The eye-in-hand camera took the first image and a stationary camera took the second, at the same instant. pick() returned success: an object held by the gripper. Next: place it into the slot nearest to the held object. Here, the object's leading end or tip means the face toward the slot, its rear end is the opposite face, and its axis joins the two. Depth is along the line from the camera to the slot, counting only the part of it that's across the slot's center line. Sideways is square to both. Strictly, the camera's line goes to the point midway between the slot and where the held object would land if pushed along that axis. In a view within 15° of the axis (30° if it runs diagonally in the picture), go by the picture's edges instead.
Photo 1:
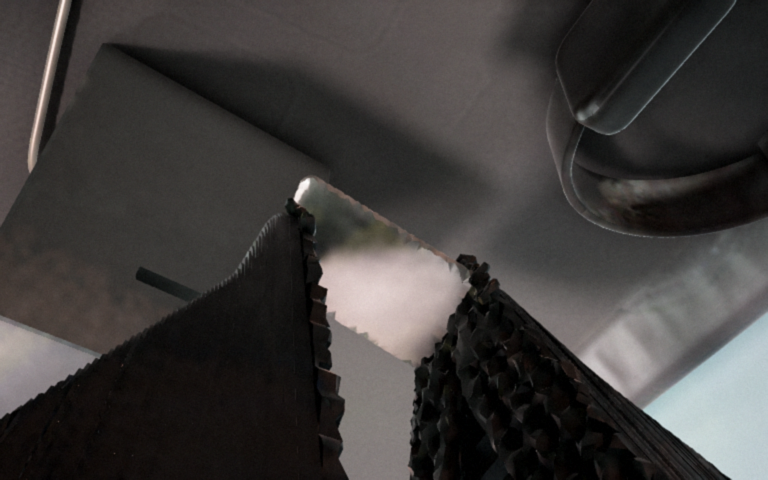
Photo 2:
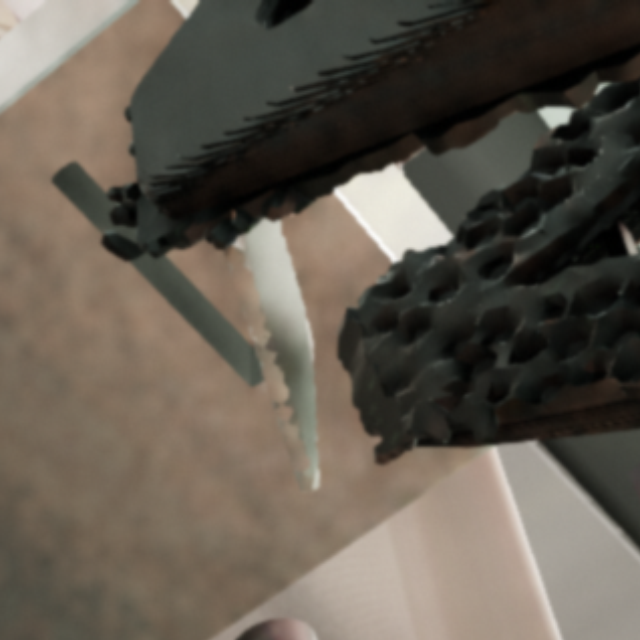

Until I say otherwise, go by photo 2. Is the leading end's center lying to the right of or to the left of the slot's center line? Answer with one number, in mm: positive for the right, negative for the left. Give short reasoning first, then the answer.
Leading end at x=268, y=211, slot at x=167, y=279
Gap along the axis ≈ 32.1 mm
Pushed straight in, it lands at x=267, y=86
Its miss has a component of 87.7 px to the right
Scale that way ≈ 9.77 px/mm
Offset = 87.7 / 9.77 = 9.0 mm
=> 9.0
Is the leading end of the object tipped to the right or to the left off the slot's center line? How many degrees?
left, 2°
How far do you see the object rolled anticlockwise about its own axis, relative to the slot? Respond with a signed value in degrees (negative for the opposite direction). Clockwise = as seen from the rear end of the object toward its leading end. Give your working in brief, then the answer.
Across its leading end, its midline runs from x=259, y=212 to x=278, y=209
Matched to the slot, that would run from x=261, y=215 to x=276, y=206
So it's rolled about 27° clockwise
=> -27
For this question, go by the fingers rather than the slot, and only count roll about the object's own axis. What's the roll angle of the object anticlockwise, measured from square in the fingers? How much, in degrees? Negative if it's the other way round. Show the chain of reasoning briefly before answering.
Across its leading end, its midline runs from x=259, y=212 to x=278, y=209
Square in the fingers, that would run from x=261, y=215 to x=276, y=206
So it's rolled about 25° clockwise
=> -25
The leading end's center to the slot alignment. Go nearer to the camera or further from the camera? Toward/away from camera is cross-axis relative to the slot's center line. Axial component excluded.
further
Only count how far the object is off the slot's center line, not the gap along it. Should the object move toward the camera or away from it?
away
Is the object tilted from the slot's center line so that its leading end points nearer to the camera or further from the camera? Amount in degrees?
nearer, 16°
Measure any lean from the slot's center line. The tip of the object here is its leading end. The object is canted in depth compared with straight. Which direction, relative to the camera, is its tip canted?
Toward the camera
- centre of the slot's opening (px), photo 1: x=213, y=305
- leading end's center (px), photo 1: x=341, y=322
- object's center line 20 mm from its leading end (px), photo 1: x=391, y=221
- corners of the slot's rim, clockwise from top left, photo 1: x=138, y=265, x=283, y=330, x=282, y=343, x=134, y=278
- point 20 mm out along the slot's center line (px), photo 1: x=263, y=245
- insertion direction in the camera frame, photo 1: [-0.59, 0.60, 0.55]
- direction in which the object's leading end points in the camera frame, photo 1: [-0.39, 0.78, 0.49]
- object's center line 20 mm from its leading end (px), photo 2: x=272, y=377
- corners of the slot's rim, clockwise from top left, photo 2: x=48, y=178, x=73, y=158, x=276, y=372, x=252, y=389
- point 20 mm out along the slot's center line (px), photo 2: x=157, y=368
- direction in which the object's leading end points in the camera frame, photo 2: [-0.11, -0.74, 0.66]
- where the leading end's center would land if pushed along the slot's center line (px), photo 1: x=241, y=417
